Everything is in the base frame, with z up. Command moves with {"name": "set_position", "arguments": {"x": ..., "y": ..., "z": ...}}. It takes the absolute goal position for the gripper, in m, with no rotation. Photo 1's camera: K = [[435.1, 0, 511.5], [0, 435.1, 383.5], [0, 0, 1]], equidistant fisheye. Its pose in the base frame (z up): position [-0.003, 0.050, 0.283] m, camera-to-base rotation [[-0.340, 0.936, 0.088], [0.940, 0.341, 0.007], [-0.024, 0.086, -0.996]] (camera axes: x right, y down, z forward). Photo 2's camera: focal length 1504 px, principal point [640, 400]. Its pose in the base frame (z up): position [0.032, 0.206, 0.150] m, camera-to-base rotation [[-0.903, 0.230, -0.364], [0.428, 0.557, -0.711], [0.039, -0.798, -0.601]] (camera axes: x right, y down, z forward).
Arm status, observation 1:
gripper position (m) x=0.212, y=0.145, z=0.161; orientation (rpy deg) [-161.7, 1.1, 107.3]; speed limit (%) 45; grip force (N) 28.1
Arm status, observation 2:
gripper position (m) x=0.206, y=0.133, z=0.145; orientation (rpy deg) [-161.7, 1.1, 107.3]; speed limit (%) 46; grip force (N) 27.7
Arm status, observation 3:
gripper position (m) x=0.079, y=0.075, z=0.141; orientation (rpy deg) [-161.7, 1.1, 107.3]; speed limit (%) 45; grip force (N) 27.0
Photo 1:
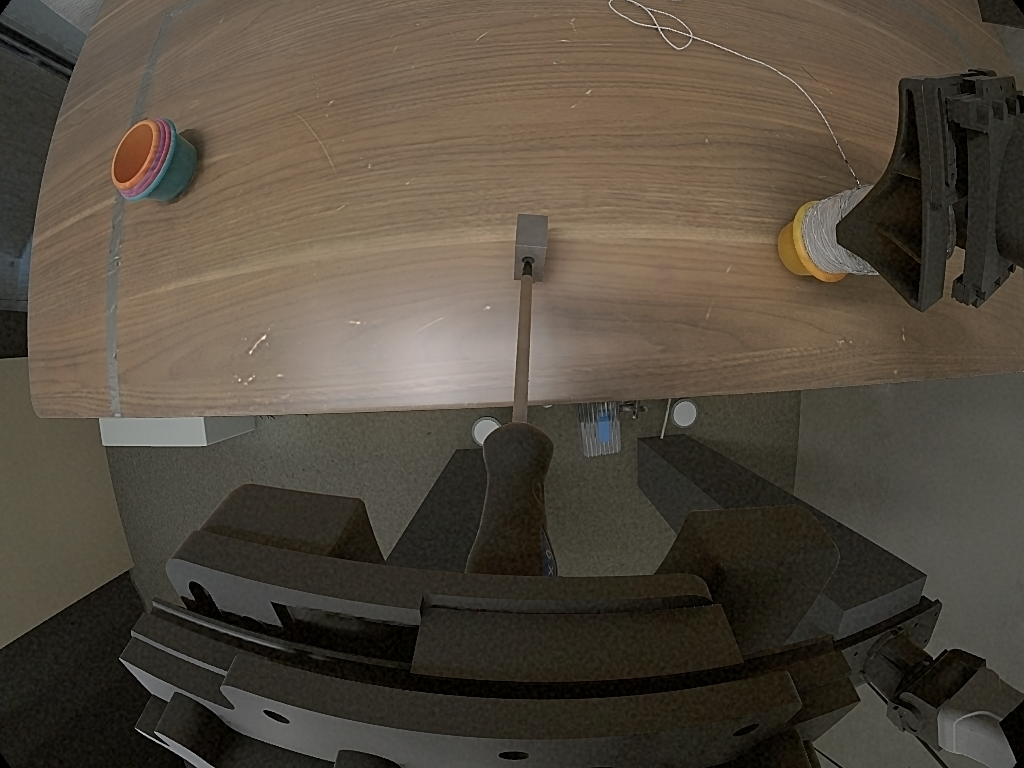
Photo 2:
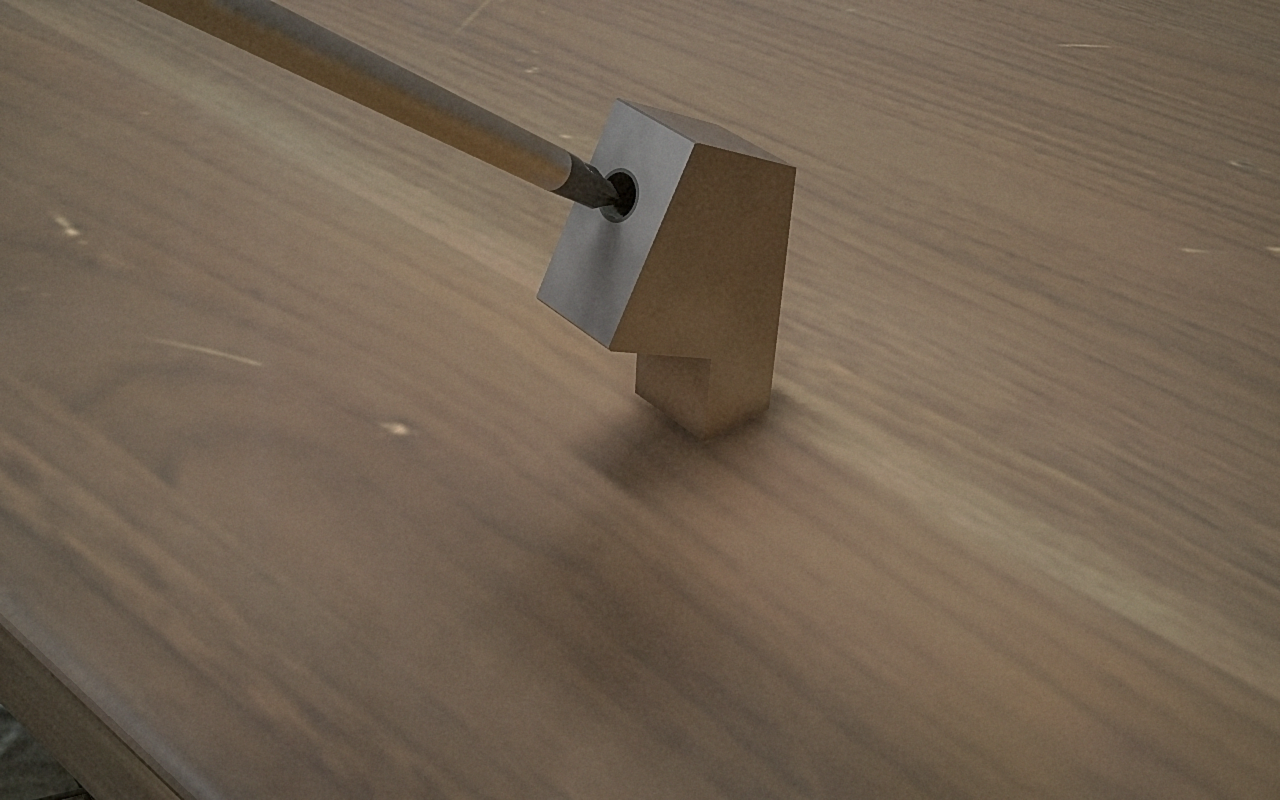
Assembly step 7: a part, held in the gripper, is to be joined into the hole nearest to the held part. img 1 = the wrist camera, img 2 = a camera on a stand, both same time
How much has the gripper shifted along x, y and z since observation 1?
x=-0.133, y=-0.070, z=-0.020
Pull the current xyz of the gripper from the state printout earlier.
x=0.079, y=0.075, z=0.141
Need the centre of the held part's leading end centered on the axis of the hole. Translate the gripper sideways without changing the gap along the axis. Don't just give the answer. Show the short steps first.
Now at x=0.079, y=0.075, z=0.141
Move by x=0.000, y=0.000, z=0.001
x: 0.079 + 0.000 = 0.079
y: 0.075 + 0.000 = 0.075
z: 0.141 + 0.001 = 0.142
Final answer: {"name": "set_position", "arguments": {"x": 0.079, "y": 0.075, "z": 0.142}}
